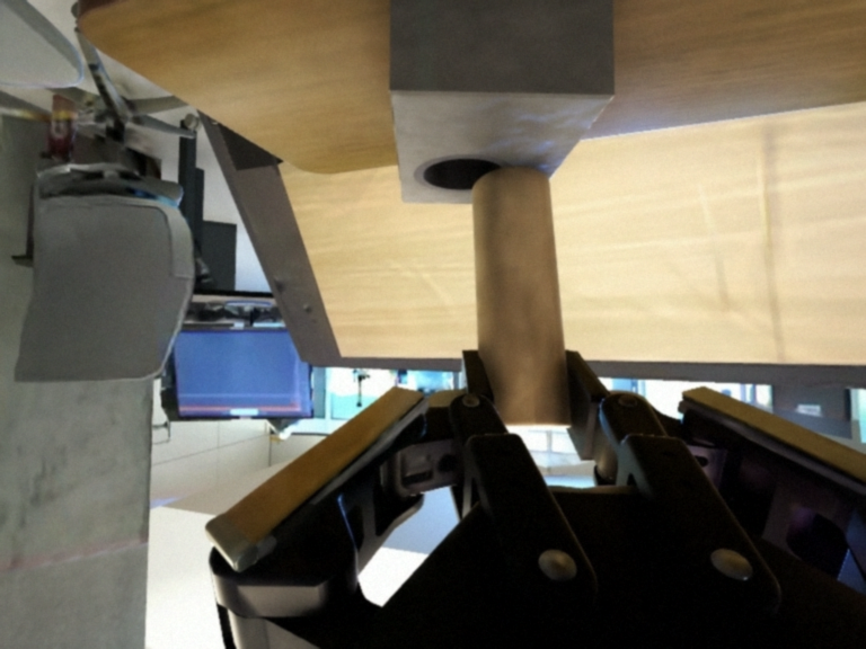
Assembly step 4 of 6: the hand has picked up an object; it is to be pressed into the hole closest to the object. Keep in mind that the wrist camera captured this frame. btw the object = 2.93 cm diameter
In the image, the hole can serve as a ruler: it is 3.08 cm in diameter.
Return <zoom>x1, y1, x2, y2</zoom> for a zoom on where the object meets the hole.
<zoom>370, 90, 720, 440</zoom>
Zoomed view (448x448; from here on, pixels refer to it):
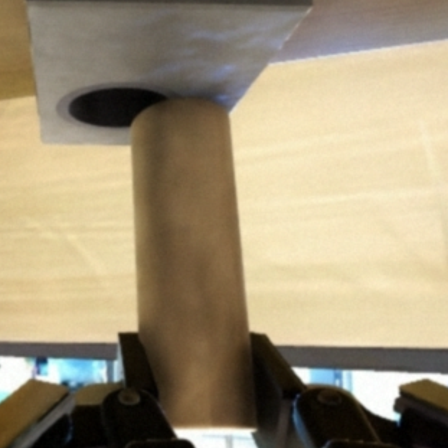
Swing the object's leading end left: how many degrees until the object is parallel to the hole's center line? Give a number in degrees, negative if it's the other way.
-2
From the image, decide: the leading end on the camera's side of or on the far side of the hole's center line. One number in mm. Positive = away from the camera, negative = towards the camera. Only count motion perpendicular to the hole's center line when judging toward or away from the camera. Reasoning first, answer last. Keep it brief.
Leading end at [179, 125], hole at [120, 109]
Gap along the axis ≈ 3.3 mm
Pushed straight in, it lands at [179, 114]
Its miss has a component of 7.9 px away from the camera
Scale that way ≈ 1.25 px/mm
Offset = 7.9 / 1.25 = 6.3 mm
Answer: +6.3
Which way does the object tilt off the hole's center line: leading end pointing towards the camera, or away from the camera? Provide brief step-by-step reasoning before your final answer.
If it were straight, the object would be seen about 71° from end-on
It's seen about 58° from end-on
Its rear end leans 71 - 58 = 13° towards the camera, so its leading end points away from the camera
Answer: away
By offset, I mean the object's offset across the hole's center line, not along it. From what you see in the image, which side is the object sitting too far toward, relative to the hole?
The right
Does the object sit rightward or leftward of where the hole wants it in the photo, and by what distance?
Rightward, 17.3 mm
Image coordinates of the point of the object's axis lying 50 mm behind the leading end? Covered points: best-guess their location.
[189, 284]
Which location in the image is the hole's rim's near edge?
[117, 87]
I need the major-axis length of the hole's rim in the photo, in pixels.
106 px
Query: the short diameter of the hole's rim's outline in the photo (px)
40 px
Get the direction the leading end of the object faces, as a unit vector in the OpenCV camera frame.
[-0.01, -0.96, 0.28]
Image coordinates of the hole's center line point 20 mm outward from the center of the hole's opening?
[120, 176]
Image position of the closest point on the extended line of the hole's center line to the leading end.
[120, 120]
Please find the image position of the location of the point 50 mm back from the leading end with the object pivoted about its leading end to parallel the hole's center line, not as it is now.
[180, 292]
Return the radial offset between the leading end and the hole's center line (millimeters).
18.4 mm
